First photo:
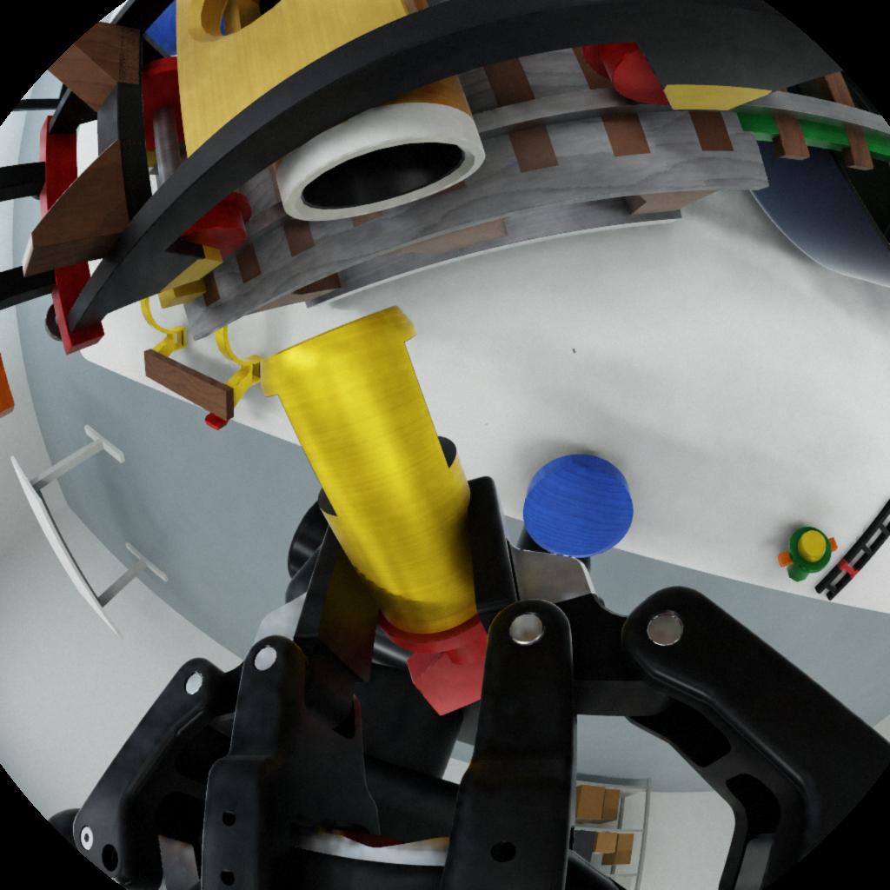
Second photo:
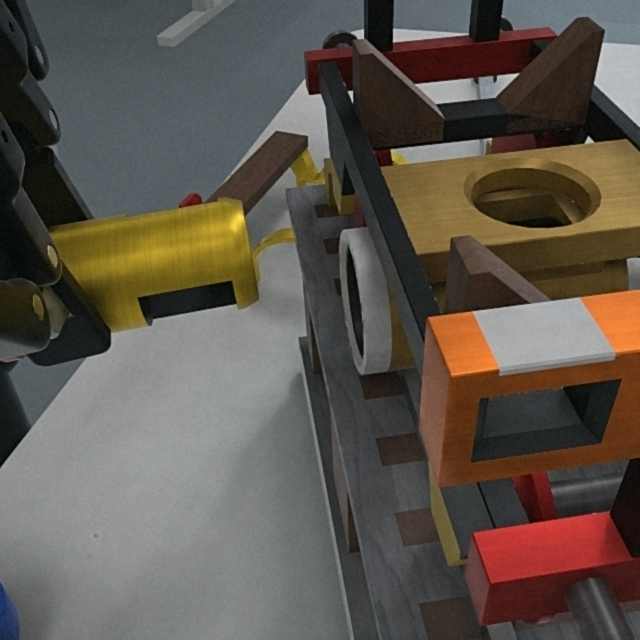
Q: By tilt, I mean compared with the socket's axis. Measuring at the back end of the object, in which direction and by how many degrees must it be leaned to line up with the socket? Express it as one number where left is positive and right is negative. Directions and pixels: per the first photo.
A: +3°

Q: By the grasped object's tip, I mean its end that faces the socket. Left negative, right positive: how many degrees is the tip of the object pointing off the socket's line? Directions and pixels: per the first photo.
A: -3°

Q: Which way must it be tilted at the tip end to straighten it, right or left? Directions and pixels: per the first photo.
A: right

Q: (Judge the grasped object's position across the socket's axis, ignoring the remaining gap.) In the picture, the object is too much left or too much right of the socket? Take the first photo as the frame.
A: Too much left

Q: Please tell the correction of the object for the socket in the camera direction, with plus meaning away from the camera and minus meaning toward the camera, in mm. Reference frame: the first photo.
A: +2.6 mm
